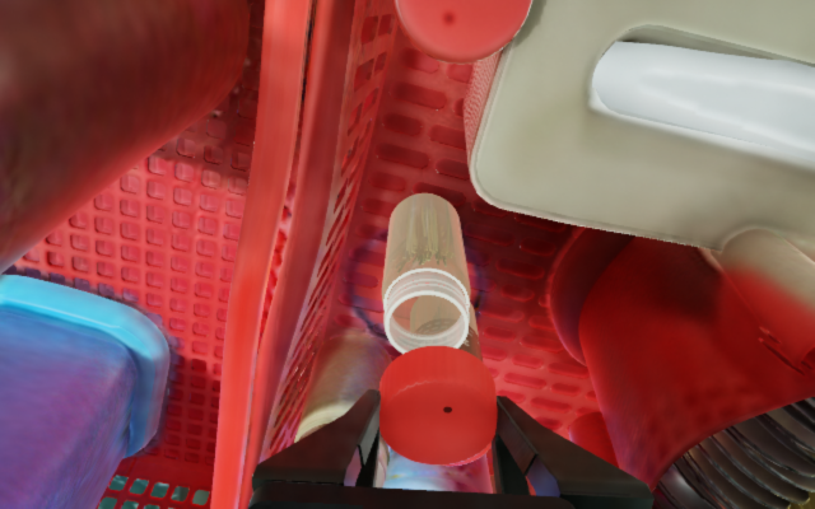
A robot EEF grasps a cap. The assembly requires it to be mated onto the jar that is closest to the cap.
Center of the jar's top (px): [426, 327]
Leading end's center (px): [437, 391]
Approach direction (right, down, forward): [0.02, -0.48, 0.88]
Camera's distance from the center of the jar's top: 21.9 cm
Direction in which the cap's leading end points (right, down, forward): [0.03, -0.48, 0.88]
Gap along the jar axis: 28 mm
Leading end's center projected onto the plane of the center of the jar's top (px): [434, 344]
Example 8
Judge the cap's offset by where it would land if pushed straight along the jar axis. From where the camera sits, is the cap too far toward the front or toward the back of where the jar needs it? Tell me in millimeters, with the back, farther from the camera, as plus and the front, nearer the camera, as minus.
+9 mm
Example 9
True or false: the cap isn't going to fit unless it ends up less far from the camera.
True
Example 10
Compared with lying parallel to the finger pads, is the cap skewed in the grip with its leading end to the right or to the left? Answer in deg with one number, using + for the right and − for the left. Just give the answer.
0
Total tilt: 1 degree
